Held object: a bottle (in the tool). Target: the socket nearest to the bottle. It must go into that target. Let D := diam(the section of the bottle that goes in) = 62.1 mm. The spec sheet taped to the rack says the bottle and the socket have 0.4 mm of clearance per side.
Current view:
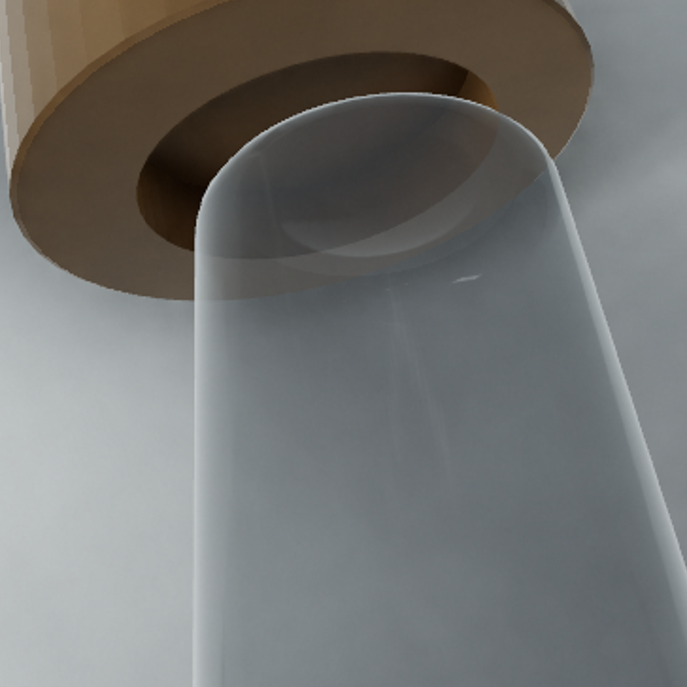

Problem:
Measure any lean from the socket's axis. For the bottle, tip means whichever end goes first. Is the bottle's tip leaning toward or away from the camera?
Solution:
It's leaning away from the camera.

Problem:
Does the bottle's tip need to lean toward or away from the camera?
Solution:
It needs to lean toward the camera.

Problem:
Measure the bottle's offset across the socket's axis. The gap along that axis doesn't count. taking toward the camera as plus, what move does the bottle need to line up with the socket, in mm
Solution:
+4.4 mm

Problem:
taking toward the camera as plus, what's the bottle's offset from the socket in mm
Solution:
-4.4 mm

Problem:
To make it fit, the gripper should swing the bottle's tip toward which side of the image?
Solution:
Left

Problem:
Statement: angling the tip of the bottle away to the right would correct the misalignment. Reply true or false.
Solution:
false

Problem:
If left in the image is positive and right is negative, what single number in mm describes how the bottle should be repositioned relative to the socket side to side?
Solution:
+7.1 mm
